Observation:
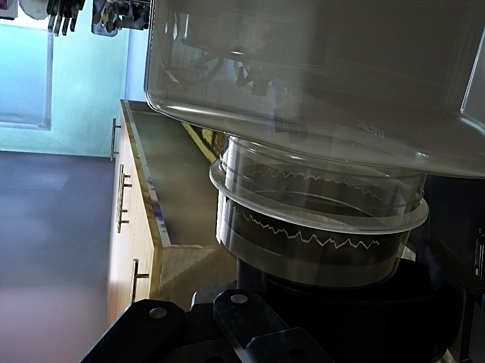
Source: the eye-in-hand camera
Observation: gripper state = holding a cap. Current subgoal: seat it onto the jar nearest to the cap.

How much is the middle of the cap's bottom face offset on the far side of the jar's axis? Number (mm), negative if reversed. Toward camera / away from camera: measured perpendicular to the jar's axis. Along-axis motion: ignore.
13.1
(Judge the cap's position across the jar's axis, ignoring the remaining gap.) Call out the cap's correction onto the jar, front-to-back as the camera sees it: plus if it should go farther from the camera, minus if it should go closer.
-13.1 mm
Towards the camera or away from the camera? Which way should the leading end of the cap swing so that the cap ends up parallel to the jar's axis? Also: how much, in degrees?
11° towards
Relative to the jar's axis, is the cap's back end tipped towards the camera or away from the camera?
towards
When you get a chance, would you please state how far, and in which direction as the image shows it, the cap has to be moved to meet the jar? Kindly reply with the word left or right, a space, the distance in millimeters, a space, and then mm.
left 13.8 mm
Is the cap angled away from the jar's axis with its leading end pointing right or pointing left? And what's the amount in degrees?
11° left
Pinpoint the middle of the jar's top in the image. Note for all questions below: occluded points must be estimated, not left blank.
(305, 242)
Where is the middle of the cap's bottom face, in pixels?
(349, 271)
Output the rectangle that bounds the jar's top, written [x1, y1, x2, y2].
[215, 207, 397, 290]
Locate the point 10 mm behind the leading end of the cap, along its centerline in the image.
(348, 304)
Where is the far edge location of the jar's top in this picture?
(315, 212)
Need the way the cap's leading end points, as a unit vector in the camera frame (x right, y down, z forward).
[0.01, -1.00, -0.09]
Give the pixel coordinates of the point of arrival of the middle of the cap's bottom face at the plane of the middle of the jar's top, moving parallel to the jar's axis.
(358, 236)
